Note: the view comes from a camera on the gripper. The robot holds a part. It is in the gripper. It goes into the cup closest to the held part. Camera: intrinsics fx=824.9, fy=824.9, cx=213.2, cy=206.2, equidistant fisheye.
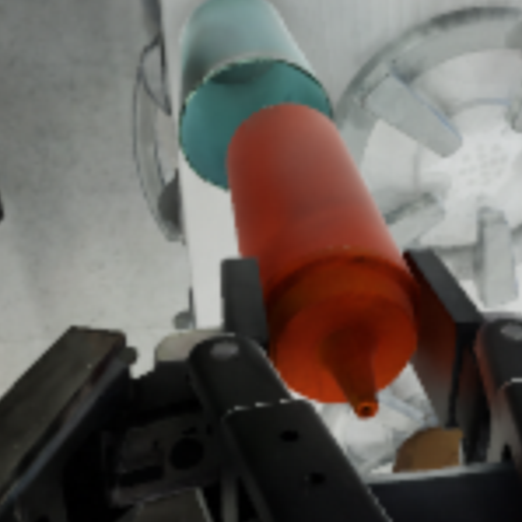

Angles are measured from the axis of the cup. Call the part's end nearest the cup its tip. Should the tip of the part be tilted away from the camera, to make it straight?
No
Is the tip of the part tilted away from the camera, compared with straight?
Yes
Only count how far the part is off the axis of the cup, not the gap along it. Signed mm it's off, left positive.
-5.8 mm
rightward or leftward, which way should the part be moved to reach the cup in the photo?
leftward
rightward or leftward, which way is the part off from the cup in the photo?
rightward
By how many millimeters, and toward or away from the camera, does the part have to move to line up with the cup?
2.7 mm toward the camera.
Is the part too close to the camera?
No.
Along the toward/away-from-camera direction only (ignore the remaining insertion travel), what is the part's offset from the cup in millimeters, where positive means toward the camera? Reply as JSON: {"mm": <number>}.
{"mm": -2.7}
